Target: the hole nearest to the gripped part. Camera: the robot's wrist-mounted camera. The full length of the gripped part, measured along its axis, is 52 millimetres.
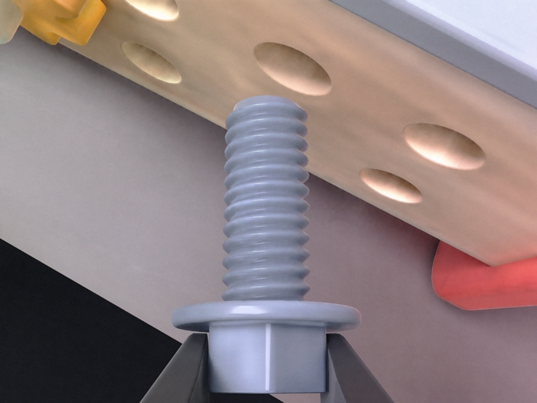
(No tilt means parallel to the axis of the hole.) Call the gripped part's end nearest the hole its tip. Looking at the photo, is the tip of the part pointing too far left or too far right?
It's pointing too far left.

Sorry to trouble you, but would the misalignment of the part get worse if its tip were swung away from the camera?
Yes

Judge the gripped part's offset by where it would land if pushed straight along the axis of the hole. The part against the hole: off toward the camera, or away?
toward the camera
